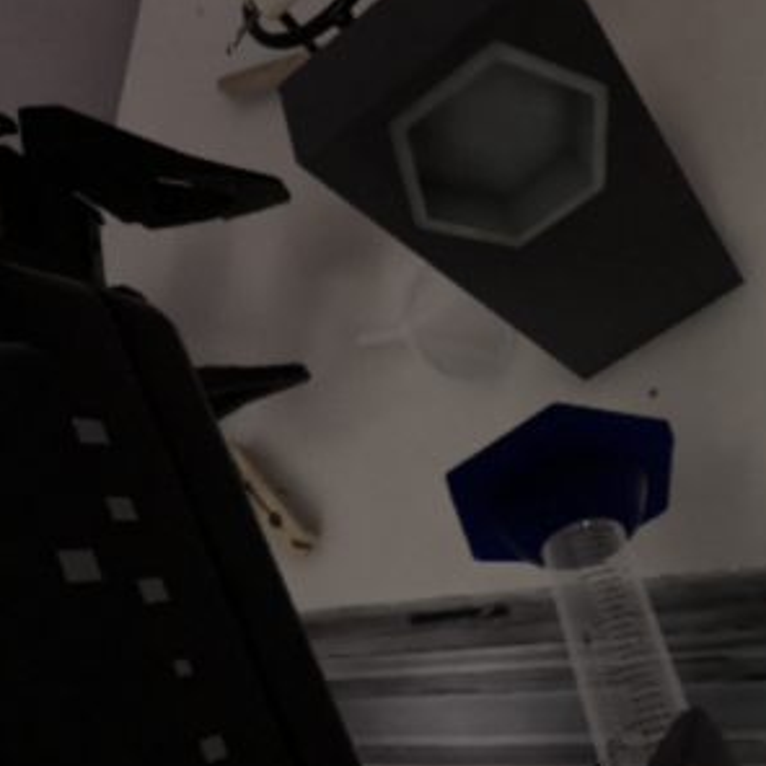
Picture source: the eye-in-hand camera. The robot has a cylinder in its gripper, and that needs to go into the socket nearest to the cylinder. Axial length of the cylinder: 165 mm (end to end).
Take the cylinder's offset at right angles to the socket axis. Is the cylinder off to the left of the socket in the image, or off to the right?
It's off to the left.
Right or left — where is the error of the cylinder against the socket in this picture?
Left
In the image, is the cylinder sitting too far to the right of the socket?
No
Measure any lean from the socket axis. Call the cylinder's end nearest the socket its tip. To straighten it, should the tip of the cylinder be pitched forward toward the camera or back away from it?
The tip should be pitched forward toward the camera.
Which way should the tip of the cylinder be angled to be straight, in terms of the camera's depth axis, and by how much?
Toward the camera, 11°
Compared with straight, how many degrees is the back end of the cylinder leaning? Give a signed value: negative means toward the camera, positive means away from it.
-11°
